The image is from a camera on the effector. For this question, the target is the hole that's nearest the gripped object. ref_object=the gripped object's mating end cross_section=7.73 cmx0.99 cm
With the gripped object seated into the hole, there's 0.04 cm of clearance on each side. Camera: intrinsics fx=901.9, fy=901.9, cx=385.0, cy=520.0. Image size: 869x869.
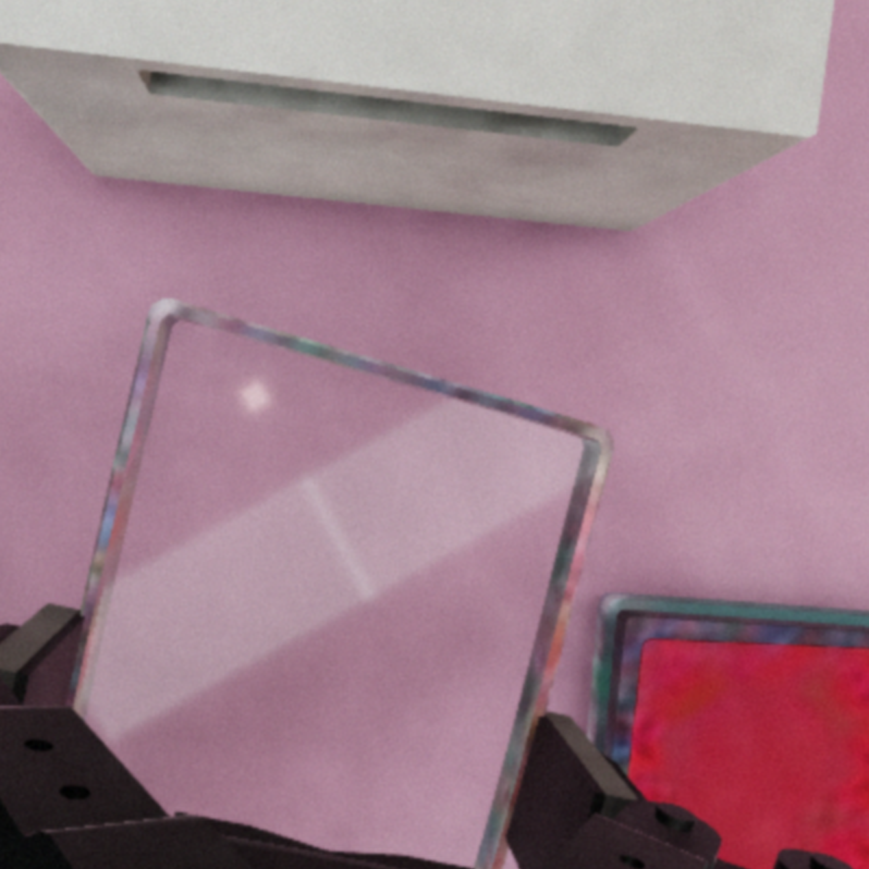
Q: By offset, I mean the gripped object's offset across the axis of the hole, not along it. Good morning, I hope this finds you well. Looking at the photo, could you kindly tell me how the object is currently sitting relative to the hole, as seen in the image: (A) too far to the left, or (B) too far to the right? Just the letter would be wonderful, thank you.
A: B
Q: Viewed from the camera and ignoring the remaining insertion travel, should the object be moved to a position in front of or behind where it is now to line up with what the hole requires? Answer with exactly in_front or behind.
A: behind
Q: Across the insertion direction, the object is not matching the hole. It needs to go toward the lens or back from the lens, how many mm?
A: Back from the lens, 3.2 mm.
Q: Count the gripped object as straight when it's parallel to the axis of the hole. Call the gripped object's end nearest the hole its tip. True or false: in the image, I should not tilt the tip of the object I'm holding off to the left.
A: False
